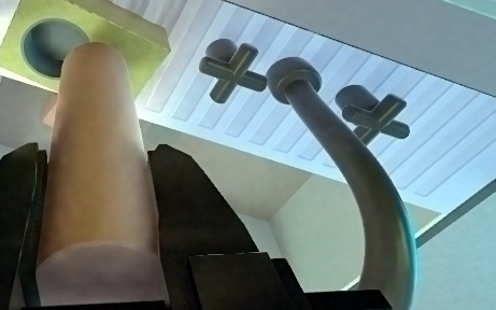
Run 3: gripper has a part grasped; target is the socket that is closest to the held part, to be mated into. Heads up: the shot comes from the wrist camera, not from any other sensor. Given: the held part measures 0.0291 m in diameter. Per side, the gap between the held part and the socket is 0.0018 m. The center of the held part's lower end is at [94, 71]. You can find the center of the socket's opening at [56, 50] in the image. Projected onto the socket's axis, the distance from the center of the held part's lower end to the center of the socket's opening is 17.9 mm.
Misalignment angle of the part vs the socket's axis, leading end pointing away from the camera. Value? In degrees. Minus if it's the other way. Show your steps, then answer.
If it were straight, the part would be seen about 34° from end-on
It's seen about 30° from end-on
Its back end leans 34 - 30 = 4° nearer to the camera, so its leading end points further from the camera
Answer: 4
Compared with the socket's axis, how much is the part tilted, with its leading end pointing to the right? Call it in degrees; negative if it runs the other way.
-4
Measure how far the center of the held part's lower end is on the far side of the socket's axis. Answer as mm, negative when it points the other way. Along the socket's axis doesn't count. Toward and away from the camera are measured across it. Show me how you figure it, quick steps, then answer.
Leading end at [94, 71], socket at [56, 50]
Gap along the axis ≈ 17.9 mm
Pushed straight in, it lands at [96, 51]
Its miss has a component of 7.8 px nearer to the camera
Scale that way ≈ 1.74 px/mm
Offset = 7.8 / 1.74 = 4.5 mm
Answer: -4.5
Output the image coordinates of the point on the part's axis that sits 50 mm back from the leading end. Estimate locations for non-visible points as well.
[97, 152]
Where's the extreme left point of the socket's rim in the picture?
[23, 43]
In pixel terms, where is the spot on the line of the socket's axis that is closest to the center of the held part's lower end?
[49, 70]
